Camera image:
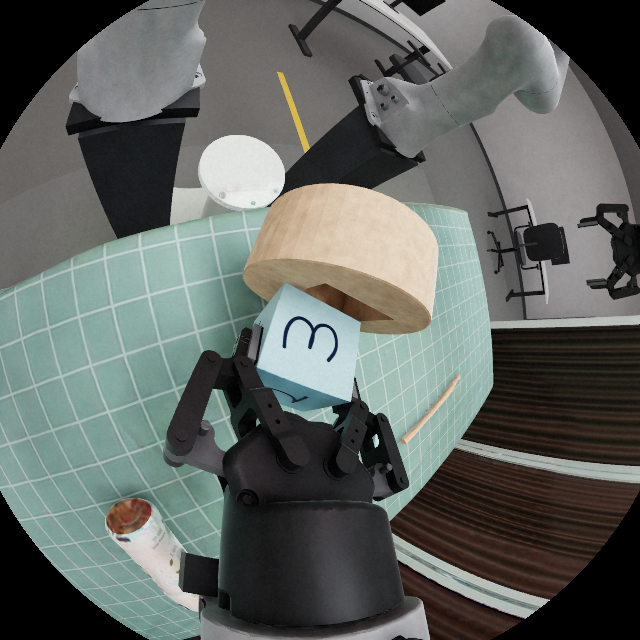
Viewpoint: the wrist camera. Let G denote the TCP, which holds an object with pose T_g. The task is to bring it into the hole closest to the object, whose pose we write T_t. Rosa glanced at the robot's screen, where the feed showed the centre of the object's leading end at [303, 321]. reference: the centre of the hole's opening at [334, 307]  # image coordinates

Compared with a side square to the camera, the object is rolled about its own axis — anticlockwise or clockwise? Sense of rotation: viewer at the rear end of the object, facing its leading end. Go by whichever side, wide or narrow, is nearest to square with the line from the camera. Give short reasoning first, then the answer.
Across its leading end, its midline runs from [267, 303] to [336, 337]
Square to the camera, that would run from [264, 311] to [342, 331]
So it's rolled about 21° clockwise
Answer: clockwise
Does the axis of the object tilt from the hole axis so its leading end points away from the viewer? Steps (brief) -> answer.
If it were straight, the object would be seen about 79° from end-on
It's seen about 58° from end-on
Its rear end leans 79 - 58 = 21° toward the viewer, so its leading end points away from the viewer
Answer: yes
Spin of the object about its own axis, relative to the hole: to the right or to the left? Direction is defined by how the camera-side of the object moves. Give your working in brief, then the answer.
Across its leading end, its midline runs from [267, 303] to [336, 337]
Matched to the hole, that would run from [269, 301] to [333, 338]
So it's rolled about 8° to the left
Answer: left
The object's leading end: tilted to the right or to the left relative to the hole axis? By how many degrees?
2° left
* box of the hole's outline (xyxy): [279, 283, 394, 322]
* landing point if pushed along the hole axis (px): [308, 304]
